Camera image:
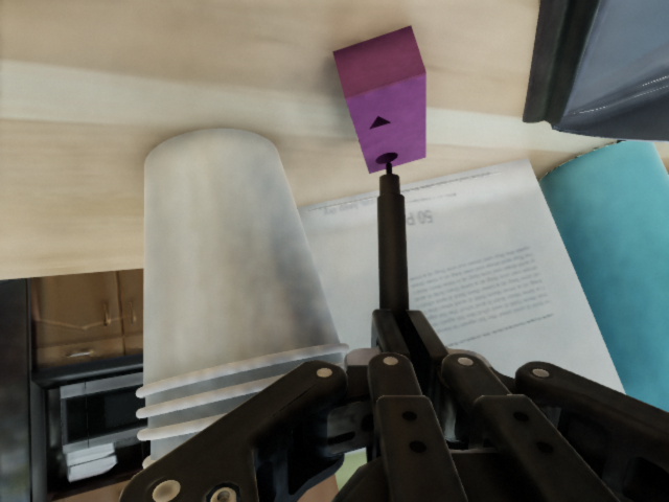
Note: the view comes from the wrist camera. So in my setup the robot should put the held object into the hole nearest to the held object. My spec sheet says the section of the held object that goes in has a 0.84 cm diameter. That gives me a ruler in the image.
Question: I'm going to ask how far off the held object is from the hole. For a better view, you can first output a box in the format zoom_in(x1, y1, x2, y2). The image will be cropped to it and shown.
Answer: zoom_in(340, 120, 450, 230)
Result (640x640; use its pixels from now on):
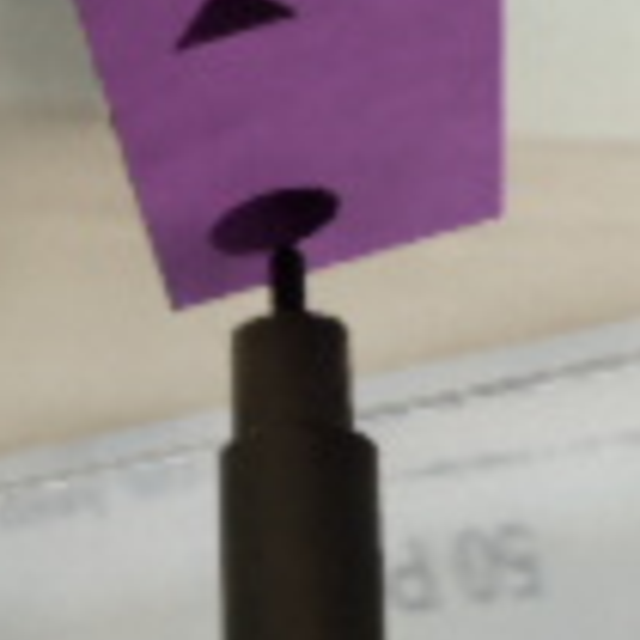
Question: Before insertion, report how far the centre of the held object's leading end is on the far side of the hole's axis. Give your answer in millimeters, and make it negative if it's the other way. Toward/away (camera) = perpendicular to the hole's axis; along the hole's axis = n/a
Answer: 2
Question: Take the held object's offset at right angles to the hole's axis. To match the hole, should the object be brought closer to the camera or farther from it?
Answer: Closer
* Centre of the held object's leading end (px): (286, 245)
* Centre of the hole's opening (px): (273, 221)
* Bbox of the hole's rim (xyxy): [208, 186, 339, 254]
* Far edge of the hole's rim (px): (281, 248)
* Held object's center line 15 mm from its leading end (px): (292, 443)
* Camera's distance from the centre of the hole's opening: 18.6 cm
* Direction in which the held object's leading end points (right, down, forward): [0.00, -0.97, 0.25]
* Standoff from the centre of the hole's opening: 1 mm
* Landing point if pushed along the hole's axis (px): (282, 231)
